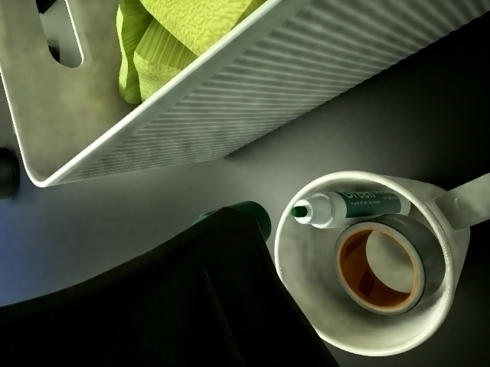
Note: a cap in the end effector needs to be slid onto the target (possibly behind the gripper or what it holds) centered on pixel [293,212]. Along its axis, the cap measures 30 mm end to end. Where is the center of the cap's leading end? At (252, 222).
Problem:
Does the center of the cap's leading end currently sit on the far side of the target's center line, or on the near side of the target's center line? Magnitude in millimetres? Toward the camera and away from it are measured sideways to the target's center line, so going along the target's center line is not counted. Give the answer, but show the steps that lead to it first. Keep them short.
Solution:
Leading end at (252, 222), target at (293, 212)
Gap along the axis ≈ 32.8 mm
Pushed straight on, it lands at (298, 212)
Its miss has a component of 4.8 px to the near side
Scale that way ≈ 1.95 px/mm
Offset = 4.8 / 1.95 = 2.5 mm
So: 2.5 mm to the near side
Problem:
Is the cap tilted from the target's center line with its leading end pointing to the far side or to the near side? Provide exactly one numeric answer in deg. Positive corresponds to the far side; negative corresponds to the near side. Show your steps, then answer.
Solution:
If it were straight, the cap would be seen about 39° from end-on
It's seen about 38° from end-on
Its rear end leans 39 - 38 = 1° to the near side, so its leading end points to the far side
So: 1
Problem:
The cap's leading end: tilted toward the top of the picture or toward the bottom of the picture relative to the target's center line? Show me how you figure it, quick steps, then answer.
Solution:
Leading end at (252, 222)
10 mm back along its center line: (236, 230)
If it were straight, that would be at (235, 226)
The difference has a component of 3.6 px toward the bottom of the picture
At about 2.86 px/mm, that's 3.6 / 2.86 = 1.3 mm
Its rear end leans asin(1.3 / 10) = 7° that way, so its leading end points toward the top of the picture
So: Up
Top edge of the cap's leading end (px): (245, 200)
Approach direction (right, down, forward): [0.62, -0.07, 0.78]
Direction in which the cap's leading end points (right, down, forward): [0.58, -0.19, 0.79]
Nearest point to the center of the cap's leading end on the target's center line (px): (247, 223)
